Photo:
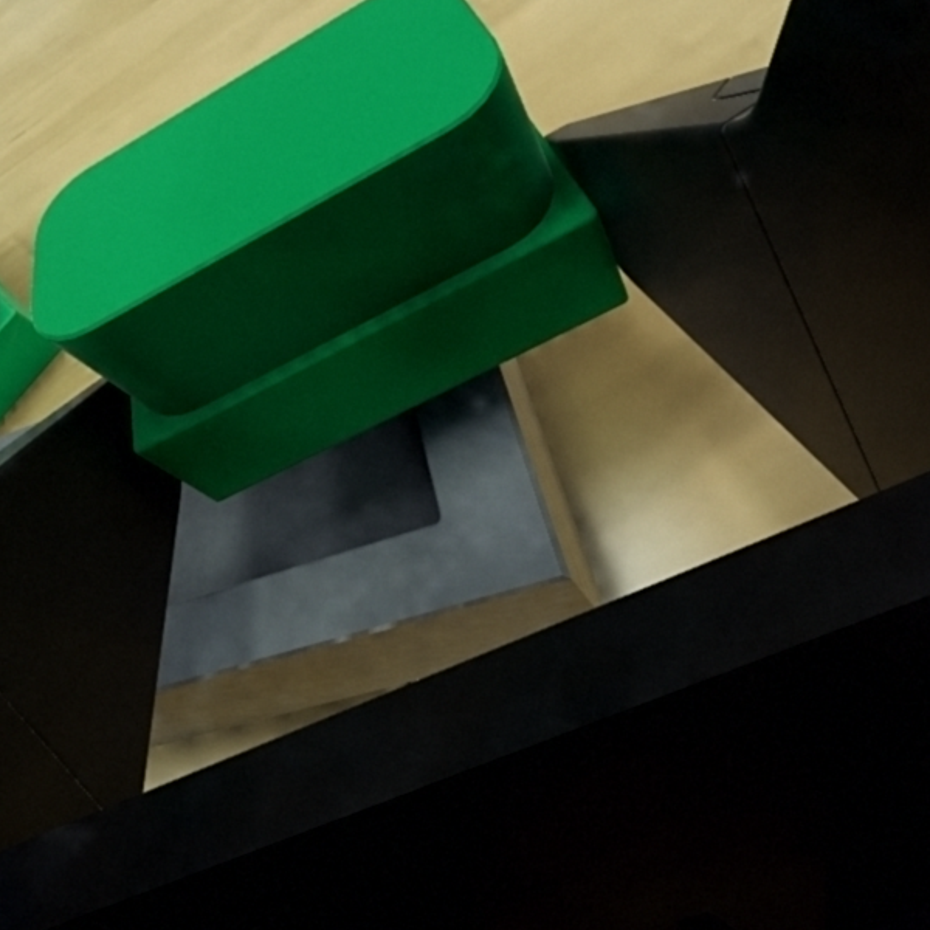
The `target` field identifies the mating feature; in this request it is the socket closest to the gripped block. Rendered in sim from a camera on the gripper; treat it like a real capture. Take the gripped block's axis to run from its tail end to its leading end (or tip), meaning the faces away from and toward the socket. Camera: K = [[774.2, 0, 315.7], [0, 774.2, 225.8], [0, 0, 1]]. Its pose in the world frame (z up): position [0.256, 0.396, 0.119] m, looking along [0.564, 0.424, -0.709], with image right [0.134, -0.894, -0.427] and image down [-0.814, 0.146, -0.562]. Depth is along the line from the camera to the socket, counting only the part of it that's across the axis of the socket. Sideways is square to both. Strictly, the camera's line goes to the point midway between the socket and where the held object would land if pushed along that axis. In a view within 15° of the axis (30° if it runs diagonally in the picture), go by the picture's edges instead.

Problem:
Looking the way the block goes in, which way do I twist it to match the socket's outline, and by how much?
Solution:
Clockwise, 7°

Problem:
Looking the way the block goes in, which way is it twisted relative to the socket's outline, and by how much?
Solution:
Counterclockwise, 7°

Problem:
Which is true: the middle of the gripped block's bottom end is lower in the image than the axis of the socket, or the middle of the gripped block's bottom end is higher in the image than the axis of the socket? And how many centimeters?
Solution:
3.29 cm higher

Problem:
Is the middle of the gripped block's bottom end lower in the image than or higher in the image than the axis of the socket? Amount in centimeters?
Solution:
3.29 cm higher

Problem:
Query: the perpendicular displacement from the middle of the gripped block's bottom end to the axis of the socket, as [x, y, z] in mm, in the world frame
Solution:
[-20.4, 27.1, 0.0]

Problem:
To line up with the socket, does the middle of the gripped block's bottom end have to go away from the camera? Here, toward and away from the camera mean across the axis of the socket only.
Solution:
Yes

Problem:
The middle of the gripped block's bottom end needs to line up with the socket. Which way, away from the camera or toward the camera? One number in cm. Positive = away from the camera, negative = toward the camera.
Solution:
0.85

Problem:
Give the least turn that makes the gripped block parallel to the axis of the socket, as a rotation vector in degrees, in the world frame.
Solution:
[2, -1, 0]

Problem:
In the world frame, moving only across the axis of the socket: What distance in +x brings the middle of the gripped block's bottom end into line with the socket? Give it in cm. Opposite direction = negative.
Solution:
-2.04

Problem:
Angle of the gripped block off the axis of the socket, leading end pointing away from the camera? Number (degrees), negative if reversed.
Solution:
-3

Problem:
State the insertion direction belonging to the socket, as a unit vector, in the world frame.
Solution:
[0.00, 0.00, -1.00]

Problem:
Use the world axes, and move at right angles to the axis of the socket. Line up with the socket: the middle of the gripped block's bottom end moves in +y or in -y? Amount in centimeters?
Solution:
2.71 cm +y
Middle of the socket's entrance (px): [227, 478]
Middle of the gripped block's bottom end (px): [379, 320]
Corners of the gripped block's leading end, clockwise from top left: [192, 334], [529, 152], [632, 300], [214, 505]
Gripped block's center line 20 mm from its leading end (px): [317, 245]
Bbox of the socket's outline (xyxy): [51, 323, 442, 641]
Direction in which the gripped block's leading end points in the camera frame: [0.46, 0.57, 0.68]
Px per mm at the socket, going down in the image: 6.7
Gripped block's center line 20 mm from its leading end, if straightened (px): [322, 247]
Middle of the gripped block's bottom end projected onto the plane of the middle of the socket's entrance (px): [400, 346]
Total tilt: 3 deg
